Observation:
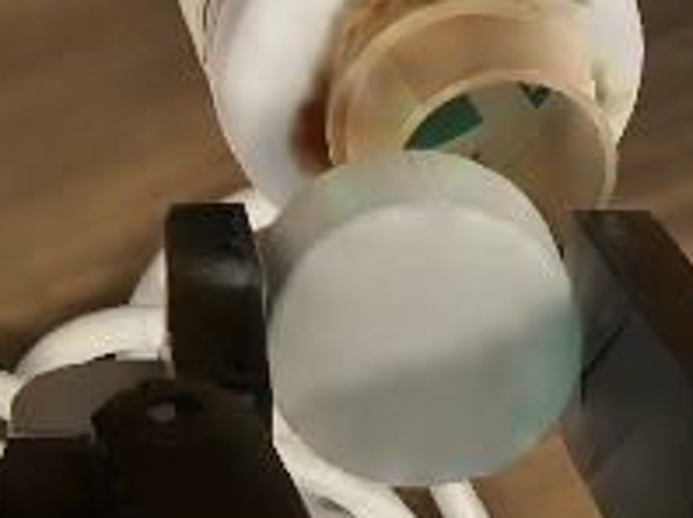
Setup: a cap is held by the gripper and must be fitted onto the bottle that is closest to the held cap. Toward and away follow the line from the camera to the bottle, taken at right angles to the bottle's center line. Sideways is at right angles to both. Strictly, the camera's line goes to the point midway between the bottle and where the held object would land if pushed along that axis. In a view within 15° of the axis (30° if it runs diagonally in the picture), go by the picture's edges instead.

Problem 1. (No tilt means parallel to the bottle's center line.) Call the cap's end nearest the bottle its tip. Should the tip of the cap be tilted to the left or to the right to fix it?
The tip should be tilted to the left.
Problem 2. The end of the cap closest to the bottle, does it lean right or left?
It leans right.
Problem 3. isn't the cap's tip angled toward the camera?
no
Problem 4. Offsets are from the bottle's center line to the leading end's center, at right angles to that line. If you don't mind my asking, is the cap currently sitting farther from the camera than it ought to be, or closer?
farther
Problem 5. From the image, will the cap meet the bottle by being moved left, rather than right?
No
